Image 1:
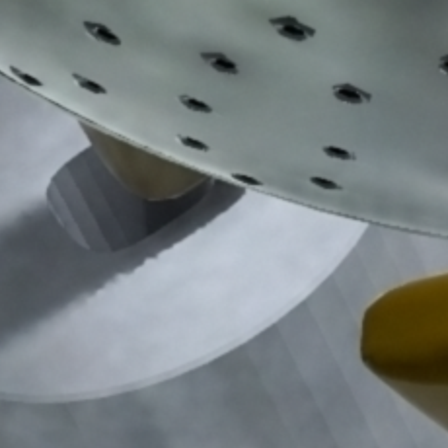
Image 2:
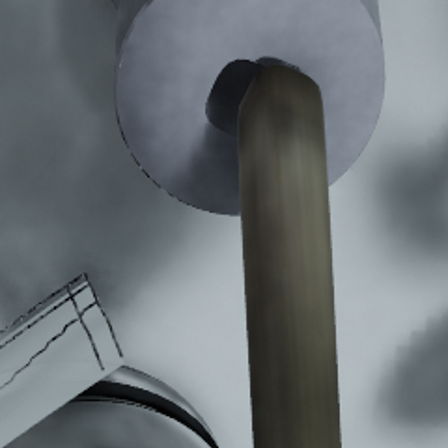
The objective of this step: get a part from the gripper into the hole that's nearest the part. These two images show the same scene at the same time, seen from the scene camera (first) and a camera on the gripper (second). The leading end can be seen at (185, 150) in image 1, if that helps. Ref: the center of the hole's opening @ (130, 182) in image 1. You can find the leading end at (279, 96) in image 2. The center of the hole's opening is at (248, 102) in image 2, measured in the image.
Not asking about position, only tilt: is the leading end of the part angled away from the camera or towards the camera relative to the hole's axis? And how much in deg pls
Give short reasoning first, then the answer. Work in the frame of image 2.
If it were straight, the part would be seen about 35° from end-on
It's seen about 37° from end-on
Its tail end leans 37 - 35 = 2° away from the camera, so its leading end points towards the camera
Answer: 2° towards

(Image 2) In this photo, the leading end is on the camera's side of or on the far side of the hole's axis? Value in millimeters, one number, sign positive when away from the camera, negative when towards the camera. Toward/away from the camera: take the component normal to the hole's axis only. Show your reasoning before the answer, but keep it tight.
Image 2: leading end at (279, 96), hole at (248, 102)
Image 1: leading end at (185, 150), hole at (130, 182)
Let g be the gap along the axis, d the offset away from image 2's camera, and s the offset to the right in image 2
s ≈ 7.7 mm
In image 2 it looks -0.8 mm out along the axis: 0.58 g + 0.81 d - 0.02 s = -0.8
In image 1 it looks 0.4 mm out along the axis: 0.77 g - 0.4 d - 0.5 s = 0.4
Solving: g = 3.7 mm, d = -3.5 mm
Answer: -3.5
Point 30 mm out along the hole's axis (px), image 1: (37, 5)
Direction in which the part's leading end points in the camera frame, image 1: [0.36, 0.66, 0.66]
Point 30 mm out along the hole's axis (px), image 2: (251, 187)
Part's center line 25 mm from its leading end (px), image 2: (282, 170)
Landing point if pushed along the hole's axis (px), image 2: (278, 85)
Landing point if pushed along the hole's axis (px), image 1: (196, 171)

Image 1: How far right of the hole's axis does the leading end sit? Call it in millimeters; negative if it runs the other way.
7.5

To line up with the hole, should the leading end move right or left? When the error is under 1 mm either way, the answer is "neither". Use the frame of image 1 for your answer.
Left

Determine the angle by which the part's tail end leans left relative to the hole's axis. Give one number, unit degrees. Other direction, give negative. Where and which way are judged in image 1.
1
